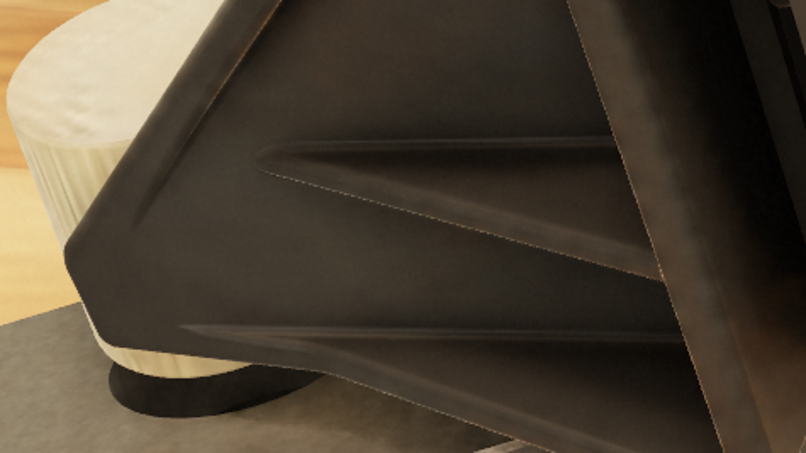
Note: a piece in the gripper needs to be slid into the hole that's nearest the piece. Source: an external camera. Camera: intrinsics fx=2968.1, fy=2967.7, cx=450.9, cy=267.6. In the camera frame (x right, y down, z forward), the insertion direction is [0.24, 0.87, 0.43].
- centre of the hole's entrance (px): (240, 345)
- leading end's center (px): (222, 293)
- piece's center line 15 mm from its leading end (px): (182, 178)
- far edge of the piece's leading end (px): (200, 222)
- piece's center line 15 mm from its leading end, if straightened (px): (182, 165)
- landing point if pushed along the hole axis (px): (237, 338)
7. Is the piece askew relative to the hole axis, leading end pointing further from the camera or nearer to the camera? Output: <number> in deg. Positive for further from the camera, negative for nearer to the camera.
10
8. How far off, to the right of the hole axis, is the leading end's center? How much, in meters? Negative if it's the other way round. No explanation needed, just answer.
-0.0002
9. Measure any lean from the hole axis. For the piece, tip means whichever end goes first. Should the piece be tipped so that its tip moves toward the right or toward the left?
Its tip should move toward the left.
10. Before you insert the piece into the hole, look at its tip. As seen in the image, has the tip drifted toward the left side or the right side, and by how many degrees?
The right side, 2 degrees
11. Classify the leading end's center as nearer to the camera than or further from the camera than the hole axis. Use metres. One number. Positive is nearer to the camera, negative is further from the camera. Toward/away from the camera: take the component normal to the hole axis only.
-0.0019
